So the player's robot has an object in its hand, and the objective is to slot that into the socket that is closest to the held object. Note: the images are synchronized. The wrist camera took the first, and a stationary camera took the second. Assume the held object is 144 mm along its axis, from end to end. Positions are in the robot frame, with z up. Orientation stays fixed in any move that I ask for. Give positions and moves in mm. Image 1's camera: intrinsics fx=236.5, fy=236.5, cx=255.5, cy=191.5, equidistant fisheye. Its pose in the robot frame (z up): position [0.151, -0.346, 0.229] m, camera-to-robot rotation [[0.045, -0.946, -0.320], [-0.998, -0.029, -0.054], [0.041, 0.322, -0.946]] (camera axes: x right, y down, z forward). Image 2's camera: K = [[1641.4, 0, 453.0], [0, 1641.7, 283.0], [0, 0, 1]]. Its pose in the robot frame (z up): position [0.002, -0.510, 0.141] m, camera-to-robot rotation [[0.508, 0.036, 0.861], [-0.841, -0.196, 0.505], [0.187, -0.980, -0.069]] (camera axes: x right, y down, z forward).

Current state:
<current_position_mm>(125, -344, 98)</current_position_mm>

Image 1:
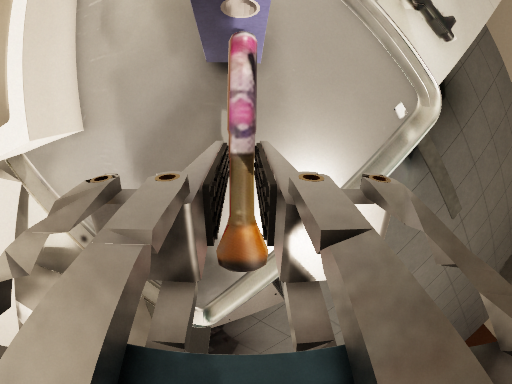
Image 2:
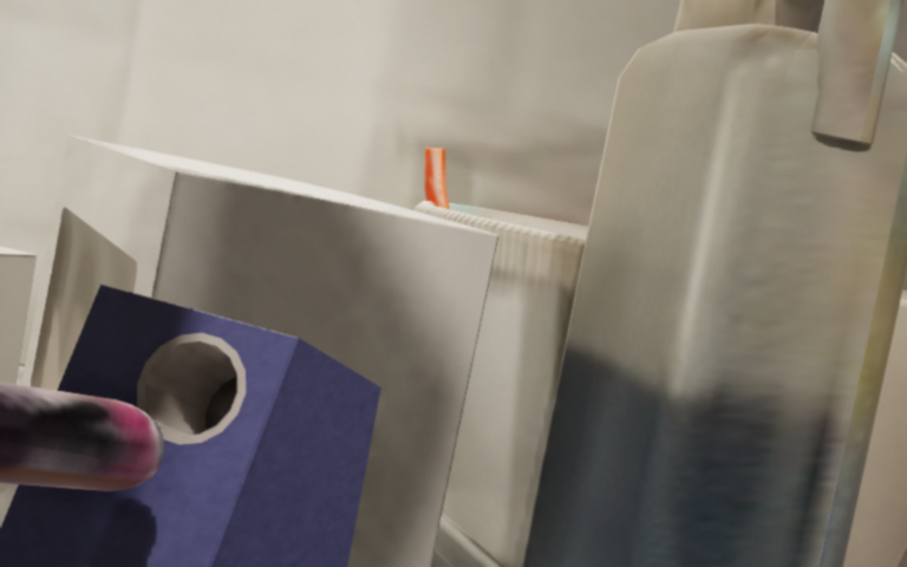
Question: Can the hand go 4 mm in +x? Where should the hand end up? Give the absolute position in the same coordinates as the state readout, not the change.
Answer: (129, -344, 98)

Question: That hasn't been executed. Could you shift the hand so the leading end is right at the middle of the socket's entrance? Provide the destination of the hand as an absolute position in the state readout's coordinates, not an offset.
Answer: (140, -342, 107)
